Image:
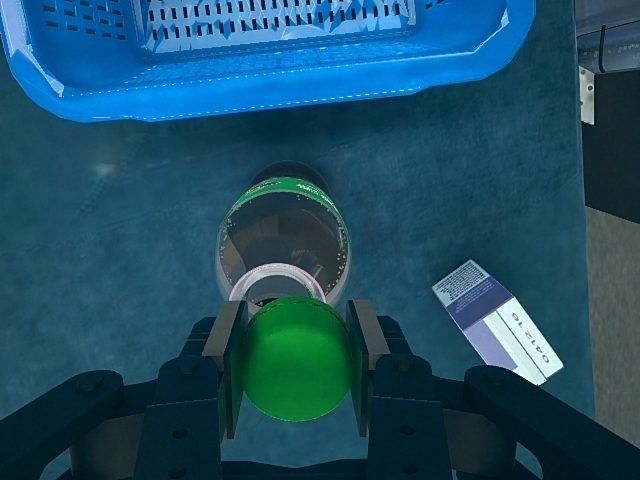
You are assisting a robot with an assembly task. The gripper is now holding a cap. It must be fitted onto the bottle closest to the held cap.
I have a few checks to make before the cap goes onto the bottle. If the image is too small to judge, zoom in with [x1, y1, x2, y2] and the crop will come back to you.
[190, 250, 420, 480]
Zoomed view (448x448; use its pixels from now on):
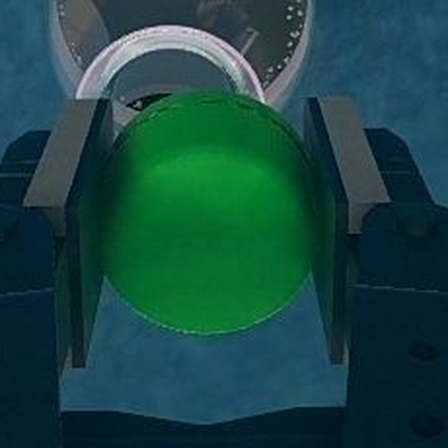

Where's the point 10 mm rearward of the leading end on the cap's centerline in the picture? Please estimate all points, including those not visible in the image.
(208,219)

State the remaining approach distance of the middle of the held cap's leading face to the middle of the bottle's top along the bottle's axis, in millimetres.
8.5 mm

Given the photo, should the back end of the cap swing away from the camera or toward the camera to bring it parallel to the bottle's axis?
toward

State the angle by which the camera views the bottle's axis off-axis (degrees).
24

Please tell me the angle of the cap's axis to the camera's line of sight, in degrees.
31

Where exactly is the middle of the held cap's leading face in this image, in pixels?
(208,181)

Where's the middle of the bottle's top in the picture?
(166,158)

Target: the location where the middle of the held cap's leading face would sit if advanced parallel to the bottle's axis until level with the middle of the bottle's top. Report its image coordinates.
(208,158)

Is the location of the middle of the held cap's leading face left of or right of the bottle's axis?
right

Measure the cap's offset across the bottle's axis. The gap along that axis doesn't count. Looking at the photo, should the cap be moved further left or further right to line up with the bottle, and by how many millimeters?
Further left, 6.6 mm
